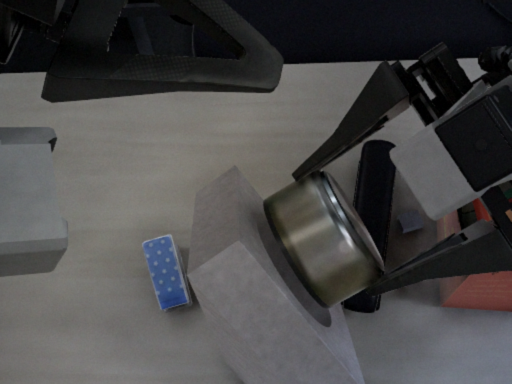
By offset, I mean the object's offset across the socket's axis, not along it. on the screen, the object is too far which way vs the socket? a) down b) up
b
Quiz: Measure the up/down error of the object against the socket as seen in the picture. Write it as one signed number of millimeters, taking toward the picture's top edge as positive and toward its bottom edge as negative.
+7.7 mm
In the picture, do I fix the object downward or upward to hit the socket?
Fix it downward in the picture.
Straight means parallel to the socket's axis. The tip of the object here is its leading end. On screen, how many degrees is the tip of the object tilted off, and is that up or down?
4°, up
